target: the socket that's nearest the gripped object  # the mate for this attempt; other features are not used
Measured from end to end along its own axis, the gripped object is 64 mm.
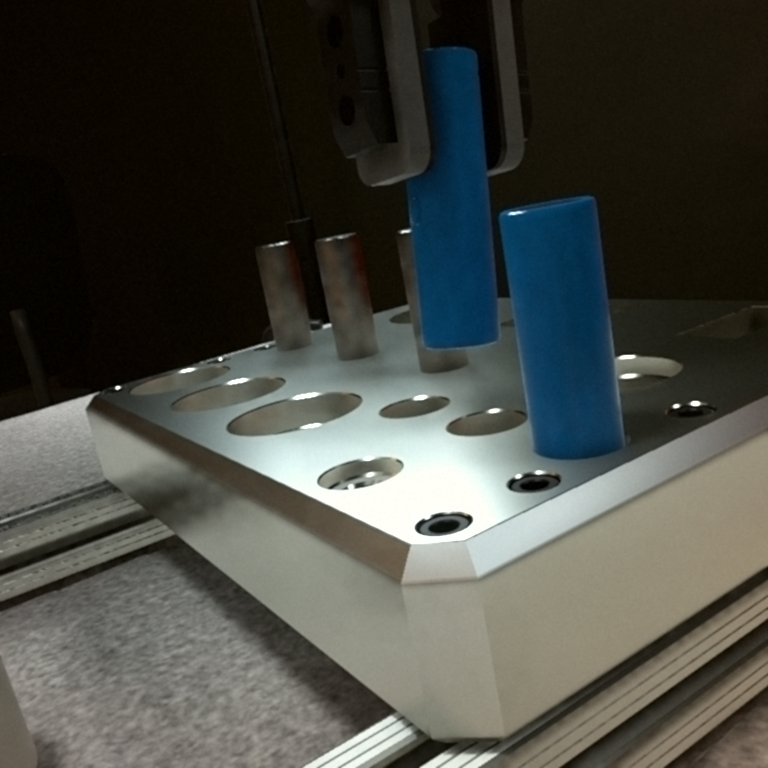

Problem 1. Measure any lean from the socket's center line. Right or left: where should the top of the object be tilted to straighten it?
left

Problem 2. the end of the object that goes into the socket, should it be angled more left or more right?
right

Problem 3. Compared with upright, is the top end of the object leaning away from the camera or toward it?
away

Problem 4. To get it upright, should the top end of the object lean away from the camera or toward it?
toward

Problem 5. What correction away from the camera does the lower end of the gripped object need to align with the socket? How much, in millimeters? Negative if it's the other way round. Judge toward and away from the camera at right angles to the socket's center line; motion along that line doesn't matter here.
-3

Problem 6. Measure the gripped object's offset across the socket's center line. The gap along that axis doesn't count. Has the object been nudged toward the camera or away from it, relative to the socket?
Away from it

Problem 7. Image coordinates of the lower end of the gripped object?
[461, 344]

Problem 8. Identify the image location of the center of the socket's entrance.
[486, 422]

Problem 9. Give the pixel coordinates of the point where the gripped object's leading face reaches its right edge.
[500, 340]

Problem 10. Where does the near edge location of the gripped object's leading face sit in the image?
[462, 348]

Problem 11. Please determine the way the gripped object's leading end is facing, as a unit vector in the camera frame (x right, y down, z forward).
[0.11, 0.98, 0.16]

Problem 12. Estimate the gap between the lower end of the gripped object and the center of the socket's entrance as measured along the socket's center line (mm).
19 mm
